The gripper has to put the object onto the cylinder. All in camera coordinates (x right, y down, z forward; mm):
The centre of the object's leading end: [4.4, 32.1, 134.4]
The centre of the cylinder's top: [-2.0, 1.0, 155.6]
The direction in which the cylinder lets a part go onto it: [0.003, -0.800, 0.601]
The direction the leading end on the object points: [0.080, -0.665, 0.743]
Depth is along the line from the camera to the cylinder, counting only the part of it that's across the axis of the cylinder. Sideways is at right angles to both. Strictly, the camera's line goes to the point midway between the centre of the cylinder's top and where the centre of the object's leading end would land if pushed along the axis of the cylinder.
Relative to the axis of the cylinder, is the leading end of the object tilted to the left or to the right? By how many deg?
4° right

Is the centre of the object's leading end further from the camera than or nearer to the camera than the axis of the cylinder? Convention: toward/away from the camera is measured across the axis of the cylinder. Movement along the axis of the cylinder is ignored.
Further

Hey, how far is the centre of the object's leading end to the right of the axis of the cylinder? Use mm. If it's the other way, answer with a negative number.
6.4

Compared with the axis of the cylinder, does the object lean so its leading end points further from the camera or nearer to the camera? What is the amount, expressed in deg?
11° further
